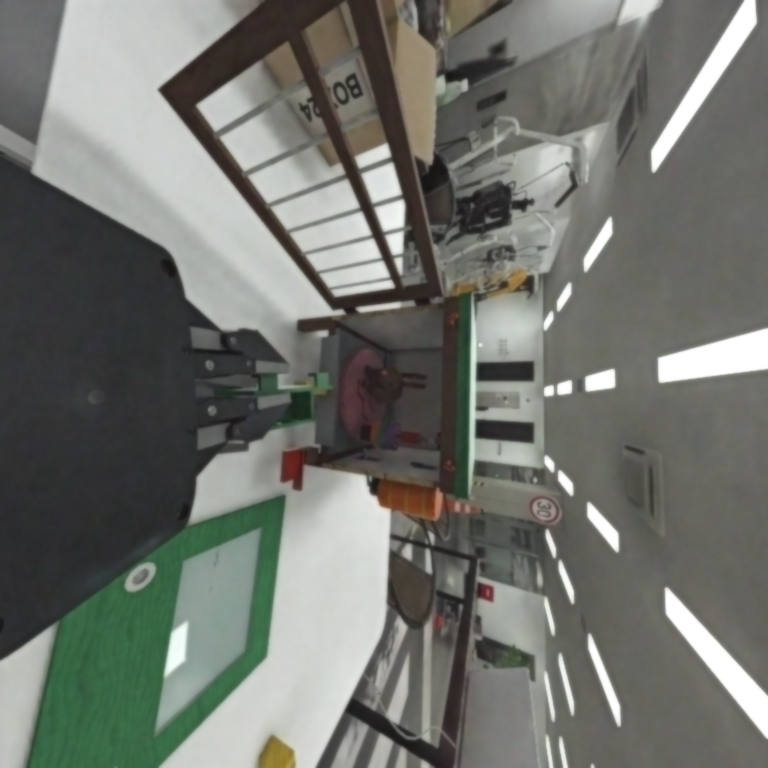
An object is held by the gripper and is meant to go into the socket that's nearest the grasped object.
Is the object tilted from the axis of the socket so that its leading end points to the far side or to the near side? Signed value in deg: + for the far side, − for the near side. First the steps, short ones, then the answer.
Leading end at (258, 406)
50 mm back along its center line: (297, 409)
If it were straight, that would be at (306, 409)
The difference has a component of 8.5 px to the near side
At about 0.96 px/mm, that's 8.5 / 0.96 = 8.9 mm
Its back end leans asin(8.9 / 50) = 10° that way, so its leading end points to the far side
Answer: 10

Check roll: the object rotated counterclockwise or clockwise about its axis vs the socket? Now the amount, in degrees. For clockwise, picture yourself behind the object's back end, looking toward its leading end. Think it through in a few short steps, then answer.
Across its leading end, its midline runs from (257, 387) to (259, 425)
Matched to the socket, that would run from (260, 388) to (255, 425)
So it's rolled about 11° counterclockwise
Answer: 11° counterclockwise

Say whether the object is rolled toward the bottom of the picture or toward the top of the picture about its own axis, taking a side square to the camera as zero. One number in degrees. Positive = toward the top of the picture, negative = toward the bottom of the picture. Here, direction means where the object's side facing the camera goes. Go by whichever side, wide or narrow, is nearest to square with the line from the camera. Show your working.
Across its leading end, its midline runs from (257, 387) to (259, 425)
Square to the camera, that would run from (260, 387) to (255, 425)
So it's rolled about 11° toward the bottom of the picture
Answer: -11

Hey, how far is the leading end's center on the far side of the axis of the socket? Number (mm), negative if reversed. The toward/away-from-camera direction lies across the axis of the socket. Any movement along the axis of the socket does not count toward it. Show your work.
Leading end at (258, 406), socket at (196, 404)
Gap along the axis ≈ 27.8 mm
Pushed straight in, it lands at (234, 405)
Its miss has a component of 37.5 px to the far side
Scale that way ≈ 1.24 px/mm
Offset = 37.5 / 1.24 = 30.2 mm
Answer: 30.2

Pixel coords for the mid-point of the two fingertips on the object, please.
(269, 383)

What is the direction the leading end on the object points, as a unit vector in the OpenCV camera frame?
[-0.83, 0.01, 0.55]

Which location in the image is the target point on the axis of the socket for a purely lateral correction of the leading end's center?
(221, 406)

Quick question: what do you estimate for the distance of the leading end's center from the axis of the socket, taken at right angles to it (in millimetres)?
30.2
